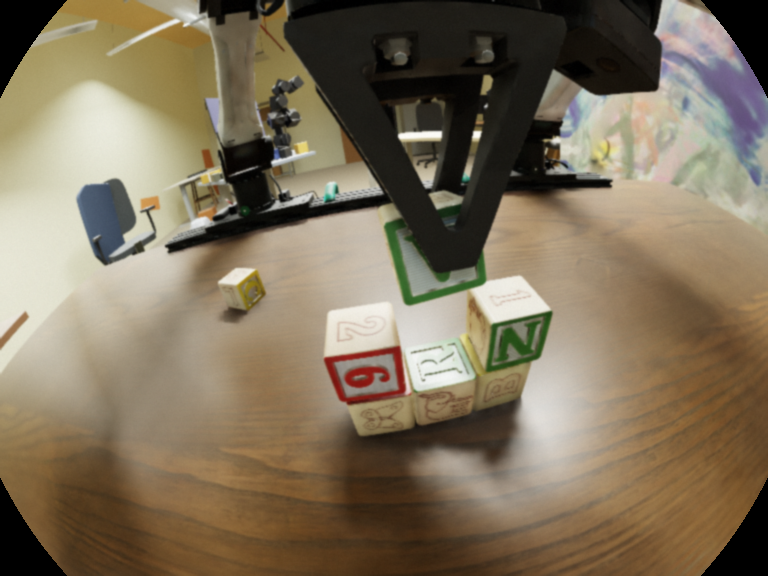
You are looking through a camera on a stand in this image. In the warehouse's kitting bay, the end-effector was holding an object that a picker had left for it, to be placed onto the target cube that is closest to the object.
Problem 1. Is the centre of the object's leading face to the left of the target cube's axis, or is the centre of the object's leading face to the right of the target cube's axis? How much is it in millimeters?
right, 0.3 mm
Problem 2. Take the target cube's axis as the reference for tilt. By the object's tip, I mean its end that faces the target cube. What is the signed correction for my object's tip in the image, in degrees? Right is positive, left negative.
-8°
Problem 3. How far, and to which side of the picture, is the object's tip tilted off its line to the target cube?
8° to the right
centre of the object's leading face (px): (436, 279)
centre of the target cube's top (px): (438, 362)
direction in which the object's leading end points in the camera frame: [0.25, 0.87, 0.42]
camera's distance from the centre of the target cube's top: 14.3 cm
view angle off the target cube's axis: 42 degrees
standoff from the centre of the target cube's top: 46.7 mm
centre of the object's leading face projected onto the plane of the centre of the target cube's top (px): (438, 362)
